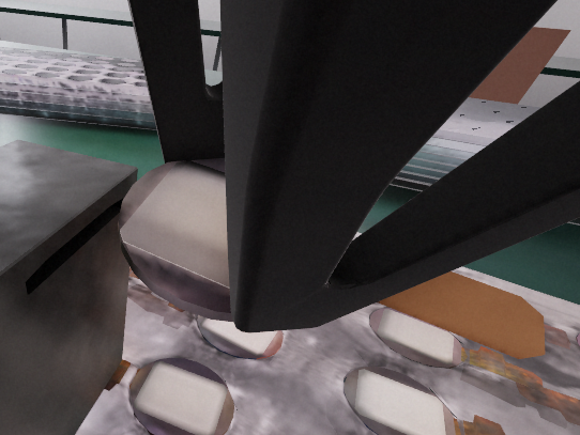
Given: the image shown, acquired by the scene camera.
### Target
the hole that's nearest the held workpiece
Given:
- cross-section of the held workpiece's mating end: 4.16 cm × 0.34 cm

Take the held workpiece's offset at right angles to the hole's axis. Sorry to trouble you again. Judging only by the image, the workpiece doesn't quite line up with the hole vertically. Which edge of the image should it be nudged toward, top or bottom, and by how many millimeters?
Bottom, 11.6 mm

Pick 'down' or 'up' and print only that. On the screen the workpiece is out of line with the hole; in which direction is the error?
up

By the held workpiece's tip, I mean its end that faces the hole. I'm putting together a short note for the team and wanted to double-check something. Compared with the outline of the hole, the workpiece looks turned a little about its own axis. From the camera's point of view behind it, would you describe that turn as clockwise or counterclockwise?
Counterclockwise

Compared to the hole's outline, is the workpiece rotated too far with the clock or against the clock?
against

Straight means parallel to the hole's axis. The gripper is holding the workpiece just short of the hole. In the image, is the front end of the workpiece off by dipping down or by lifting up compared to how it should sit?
up

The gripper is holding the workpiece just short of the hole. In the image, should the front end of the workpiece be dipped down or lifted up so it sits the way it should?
down

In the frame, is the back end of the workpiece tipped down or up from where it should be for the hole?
down

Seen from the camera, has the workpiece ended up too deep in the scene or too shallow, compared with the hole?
Too shallow

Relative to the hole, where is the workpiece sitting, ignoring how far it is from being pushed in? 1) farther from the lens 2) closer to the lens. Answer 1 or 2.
2
